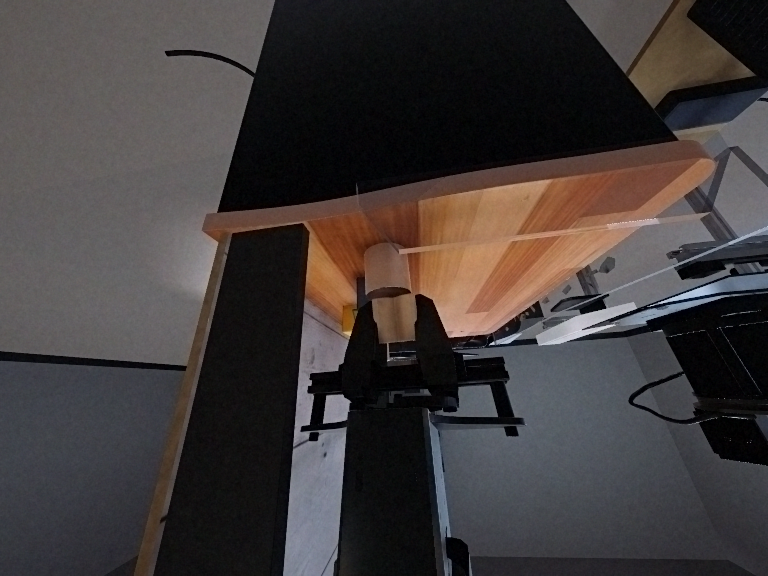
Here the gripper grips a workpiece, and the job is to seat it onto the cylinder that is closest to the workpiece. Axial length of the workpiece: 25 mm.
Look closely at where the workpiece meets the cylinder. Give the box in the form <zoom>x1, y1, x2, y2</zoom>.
<zoom>340, 230, 460, 350</zoom>
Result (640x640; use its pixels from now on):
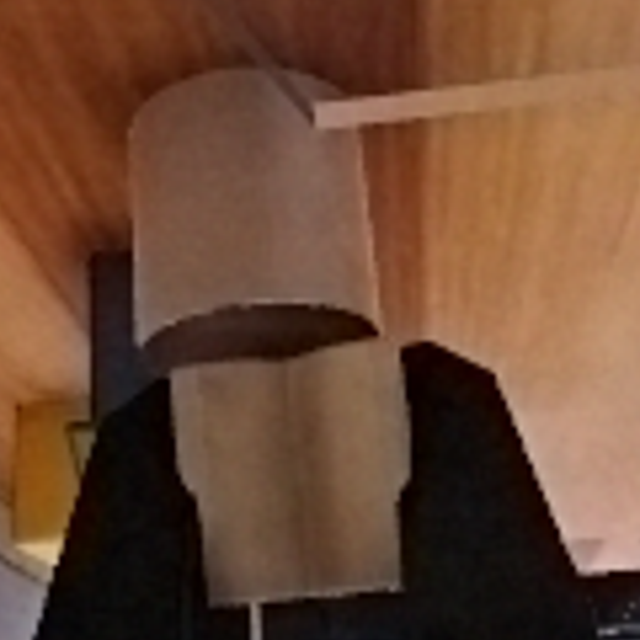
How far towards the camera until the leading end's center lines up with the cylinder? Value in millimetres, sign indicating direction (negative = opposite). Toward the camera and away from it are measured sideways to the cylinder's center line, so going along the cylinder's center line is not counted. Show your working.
Leading end at (295, 369), cylinder at (260, 352)
Gap along the axis ≈ 3.8 mm
Pushed straight on, it lands at (293, 337)
Its miss has a component of 12.6 px nearer to the camera
Scale that way ≈ 3.09 px/mm
Offset = 12.6 / 3.09 = 4.1 mm
So: -4.1
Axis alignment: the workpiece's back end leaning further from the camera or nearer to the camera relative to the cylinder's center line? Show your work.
If it were straight, the workpiece would be seen about 70° from end-on
It's seen about 80° from end-on
Its back end leans 80 - 70 = 10° further from the camera, so its leading end points nearer to the camera
So: further
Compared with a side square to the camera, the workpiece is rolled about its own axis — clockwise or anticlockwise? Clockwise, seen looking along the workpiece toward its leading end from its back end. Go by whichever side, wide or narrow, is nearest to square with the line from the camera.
anticlockwise
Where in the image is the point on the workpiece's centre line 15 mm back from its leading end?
(311, 502)
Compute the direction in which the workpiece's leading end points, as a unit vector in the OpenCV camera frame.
[-0.10, -0.97, 0.23]
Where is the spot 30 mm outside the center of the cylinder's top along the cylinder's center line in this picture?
(278, 611)
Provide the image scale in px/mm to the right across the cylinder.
8.5
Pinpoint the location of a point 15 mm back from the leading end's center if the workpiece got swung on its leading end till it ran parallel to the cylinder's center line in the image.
(306, 498)
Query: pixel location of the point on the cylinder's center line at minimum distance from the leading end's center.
(262, 383)
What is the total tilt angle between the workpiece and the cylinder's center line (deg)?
10
